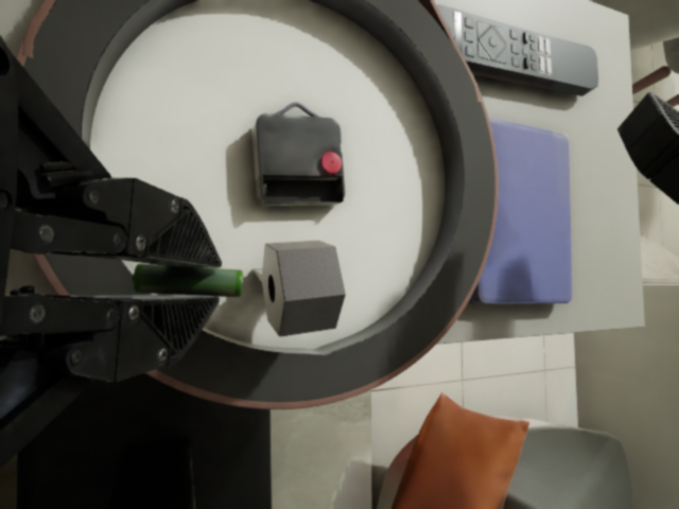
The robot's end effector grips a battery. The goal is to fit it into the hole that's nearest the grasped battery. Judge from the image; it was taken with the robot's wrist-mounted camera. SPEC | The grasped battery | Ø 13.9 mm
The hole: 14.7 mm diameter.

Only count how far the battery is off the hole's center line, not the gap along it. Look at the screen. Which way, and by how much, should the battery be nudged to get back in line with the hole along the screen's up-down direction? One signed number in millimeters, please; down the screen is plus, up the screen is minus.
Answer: +4 mm

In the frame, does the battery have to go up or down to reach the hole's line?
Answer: It has to go down in the frame.

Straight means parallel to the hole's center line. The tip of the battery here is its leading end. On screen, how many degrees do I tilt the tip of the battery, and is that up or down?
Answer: 9°, up

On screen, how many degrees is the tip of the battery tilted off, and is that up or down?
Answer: 9°, down

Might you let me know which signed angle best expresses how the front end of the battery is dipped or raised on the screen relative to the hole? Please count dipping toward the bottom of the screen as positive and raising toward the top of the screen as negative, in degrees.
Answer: +9°

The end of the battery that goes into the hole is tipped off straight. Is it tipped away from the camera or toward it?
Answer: toward

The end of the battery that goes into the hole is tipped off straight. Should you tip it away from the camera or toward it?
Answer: away

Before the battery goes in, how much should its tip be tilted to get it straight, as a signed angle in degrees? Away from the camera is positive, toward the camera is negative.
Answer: +7°
